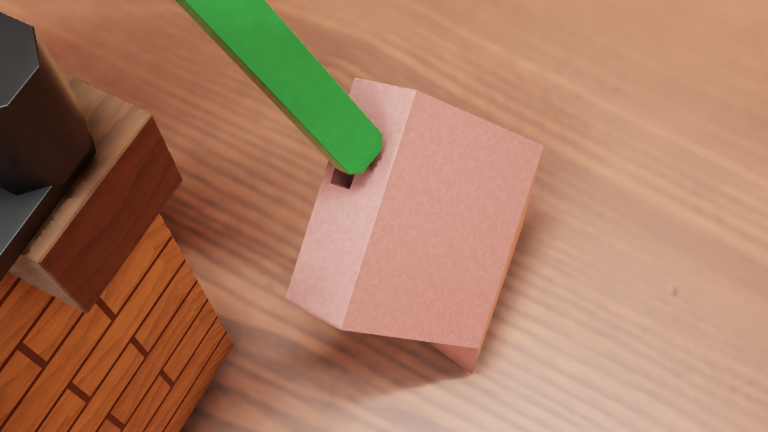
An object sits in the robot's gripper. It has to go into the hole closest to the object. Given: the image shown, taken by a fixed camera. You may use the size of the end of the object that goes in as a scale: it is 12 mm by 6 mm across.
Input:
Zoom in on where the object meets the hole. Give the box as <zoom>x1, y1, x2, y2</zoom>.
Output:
<zoom>210, 0, 480, 270</zoom>
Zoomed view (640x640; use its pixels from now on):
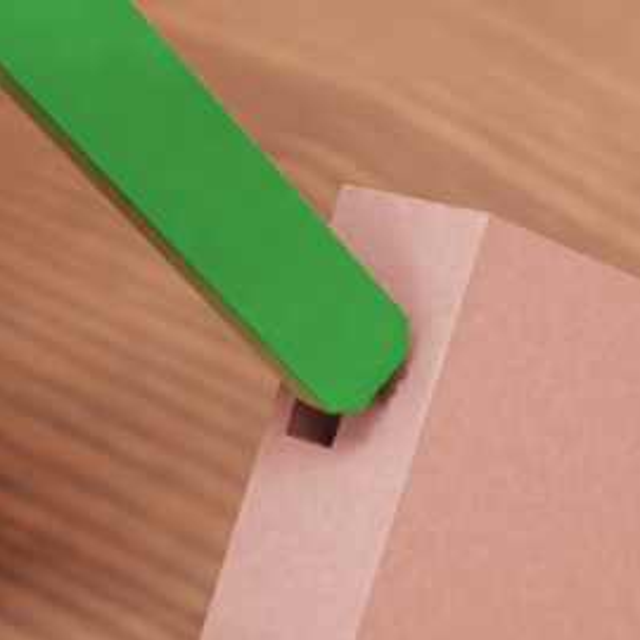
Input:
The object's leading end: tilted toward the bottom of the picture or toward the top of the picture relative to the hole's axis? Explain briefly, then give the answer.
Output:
Leading end at [369, 376]
30 mm back along its center line: [175, 164]
If it were straight, that would be at [127, 294]
The difference has a component of 140.7 px toward the top of the picture
At about 11.5 px/mm, that's 140.7 / 11.5 = 12.2 mm
Its tail end leans asin(12.2 / 30) = 24° that way, so its leading end points toward the bottom of the picture
So: down
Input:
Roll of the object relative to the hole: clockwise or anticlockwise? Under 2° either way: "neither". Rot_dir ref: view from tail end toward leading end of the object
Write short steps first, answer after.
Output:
Across its leading end, its midline runs from [337, 415] to [401, 337]
Matched to the hole, that would run from [339, 416] to [399, 336]
So it's rolled about 5° clockwise
So: clockwise
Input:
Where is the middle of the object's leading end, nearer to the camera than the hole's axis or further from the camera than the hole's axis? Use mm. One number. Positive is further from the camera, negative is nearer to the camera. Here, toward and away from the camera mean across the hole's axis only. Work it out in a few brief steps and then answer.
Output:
Leading end at [369, 376], hole at [327, 378]
Gap along the axis ≈ 2.5 mm
Pushed straight in, it lands at [387, 382]
Its miss has a component of 58.0 px nearer to the camera
Scale that way ≈ 6.83 px/mm
Offset = 58.0 / 6.83 = 8.5 mm
So: -8.5
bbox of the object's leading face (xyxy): [321, 330, 418, 422]
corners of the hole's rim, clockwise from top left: [324, 307], [371, 320], [331, 450], [284, 434]
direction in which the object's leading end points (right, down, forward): [0.56, 0.58, 0.59]
